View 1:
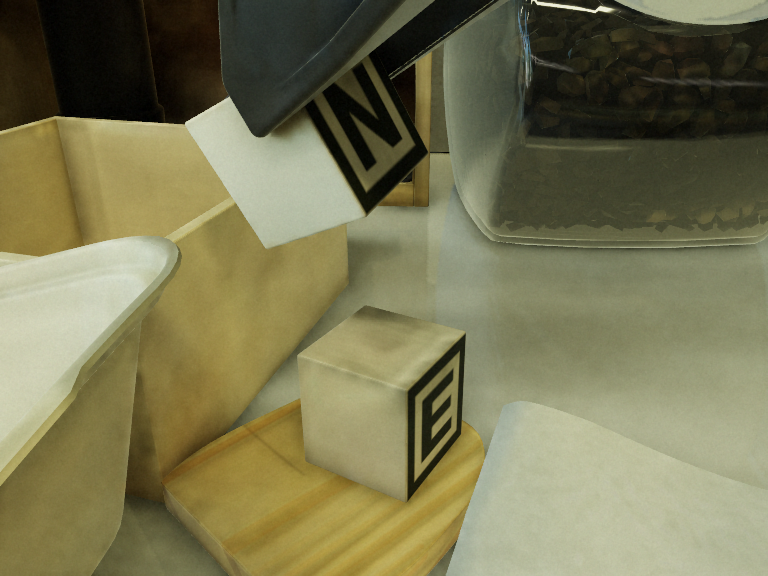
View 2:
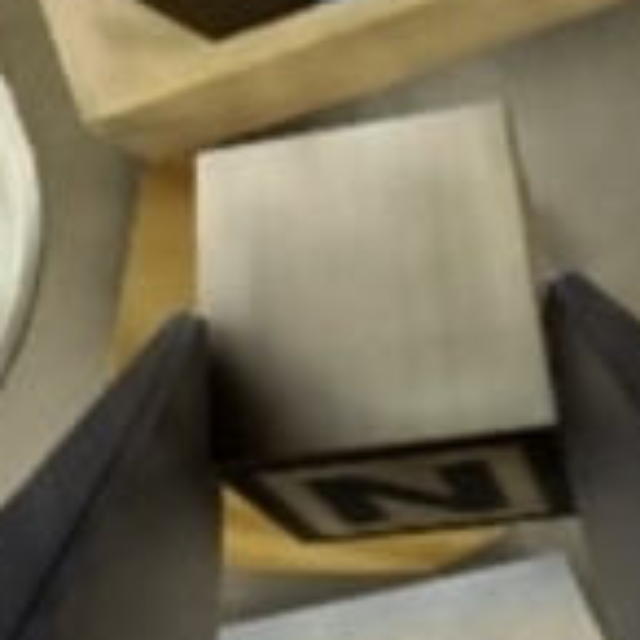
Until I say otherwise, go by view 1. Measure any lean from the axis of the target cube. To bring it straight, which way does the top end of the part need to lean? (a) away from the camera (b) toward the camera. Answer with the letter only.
b

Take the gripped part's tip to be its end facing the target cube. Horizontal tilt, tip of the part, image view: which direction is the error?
Right

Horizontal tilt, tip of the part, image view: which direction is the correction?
Left

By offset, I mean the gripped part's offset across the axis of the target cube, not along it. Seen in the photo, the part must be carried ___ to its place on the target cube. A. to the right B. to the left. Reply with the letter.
A

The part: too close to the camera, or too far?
Too far

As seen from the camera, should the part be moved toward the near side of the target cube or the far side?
near

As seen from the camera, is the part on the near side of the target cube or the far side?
far
